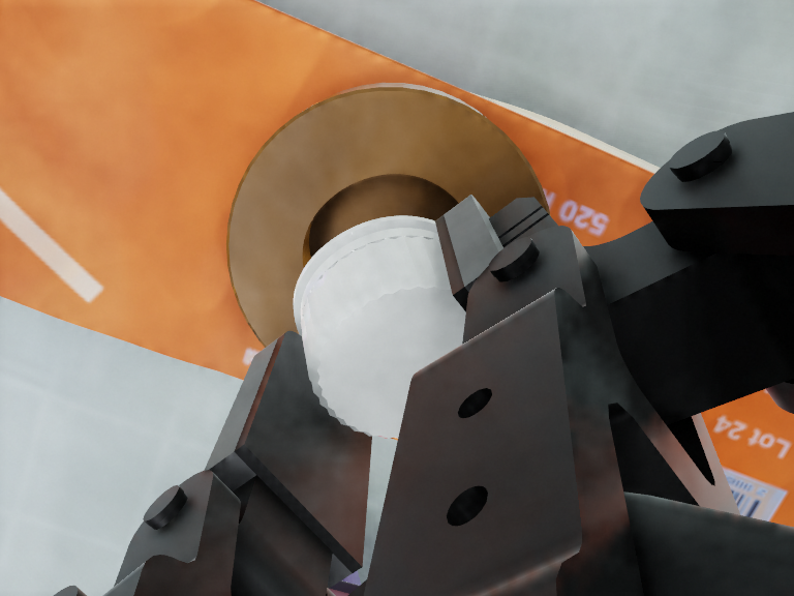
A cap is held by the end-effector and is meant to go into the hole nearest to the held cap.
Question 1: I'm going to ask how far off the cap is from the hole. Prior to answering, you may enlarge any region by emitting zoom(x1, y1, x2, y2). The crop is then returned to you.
zoom(300, 110, 630, 440)
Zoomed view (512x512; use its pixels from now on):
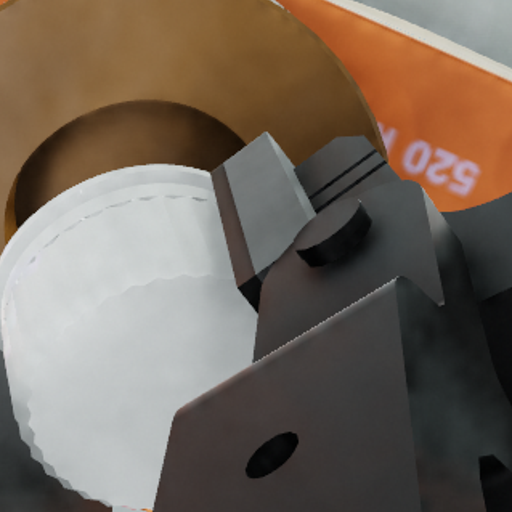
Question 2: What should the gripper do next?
Tilt the cap's tail end 9° to the left and 11° nearer to the camera, pivoting on its leading end. Then guide it straight in.
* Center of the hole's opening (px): (139, 228)
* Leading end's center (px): (141, 295)
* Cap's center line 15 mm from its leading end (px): (161, 374)
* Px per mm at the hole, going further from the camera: 7.6
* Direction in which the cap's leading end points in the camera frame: [-0.13, -0.49, 0.86]
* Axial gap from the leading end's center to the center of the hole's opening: 26 mm
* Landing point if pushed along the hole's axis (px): (143, 230)
